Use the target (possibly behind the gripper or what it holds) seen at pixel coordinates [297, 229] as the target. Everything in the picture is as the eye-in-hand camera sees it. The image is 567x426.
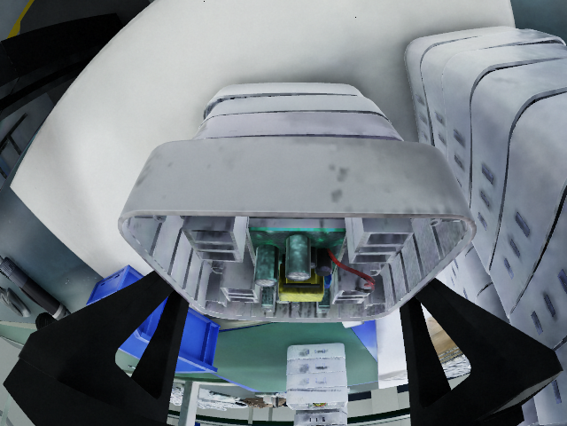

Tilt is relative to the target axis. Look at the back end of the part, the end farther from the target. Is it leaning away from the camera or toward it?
Away

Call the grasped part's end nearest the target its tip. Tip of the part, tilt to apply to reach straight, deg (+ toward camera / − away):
-13°

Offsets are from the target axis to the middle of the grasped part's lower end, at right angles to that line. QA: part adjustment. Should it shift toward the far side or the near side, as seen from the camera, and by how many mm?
Far side, 12.7 mm
